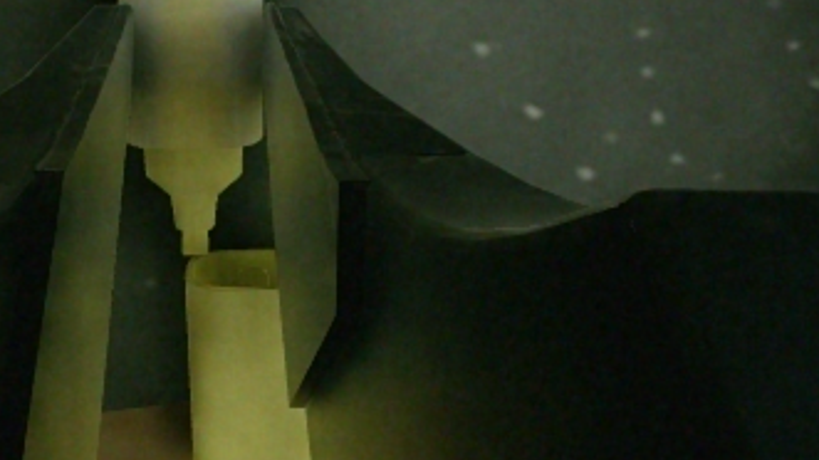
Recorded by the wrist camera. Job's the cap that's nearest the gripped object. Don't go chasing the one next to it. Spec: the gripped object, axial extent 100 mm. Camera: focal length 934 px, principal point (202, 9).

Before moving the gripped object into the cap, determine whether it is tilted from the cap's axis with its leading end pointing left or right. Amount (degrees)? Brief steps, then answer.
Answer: Leading end at (195, 253)
30 mm back along its center line: (192, 92)
If it were straight, that would be at (189, 88)
The difference has a component of 3.3 px right
At about 5.91 px/mm, that's 3.3 / 5.91 = 0.6 mm
Its tail end leans asin(0.6 / 30) = 1° that way, so its leading end points left
Answer: 1 degree left
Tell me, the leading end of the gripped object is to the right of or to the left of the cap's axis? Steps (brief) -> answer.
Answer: Leading end at (195, 253), cap at (253, 268)
Gap along the axis ≈ 2.2 mm
Pushed straight in, it lands at (195, 265)
Its miss has a component of 57.3 px left
Scale that way ≈ 5.7 px/mm
Offset = 57.3 / 5.7 = 10.1 mm
Answer: Left
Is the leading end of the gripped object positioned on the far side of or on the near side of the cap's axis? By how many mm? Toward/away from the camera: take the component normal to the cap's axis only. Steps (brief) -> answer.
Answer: Leading end at (195, 253), cap at (253, 268)
Gap along the axis ≈ 2.2 mm
Pushed straight in, it lands at (195, 265)
Its miss has a component of 4.6 px to the far side
Scale that way ≈ 2.56 px/mm
Offset = 4.6 / 2.56 = 1.8 mm
Answer: 1.8 mm to the far side
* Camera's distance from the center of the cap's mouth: 16.9 cm
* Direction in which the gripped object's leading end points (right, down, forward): [0.01, 0.97, 0.25]
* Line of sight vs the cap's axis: 64 degrees
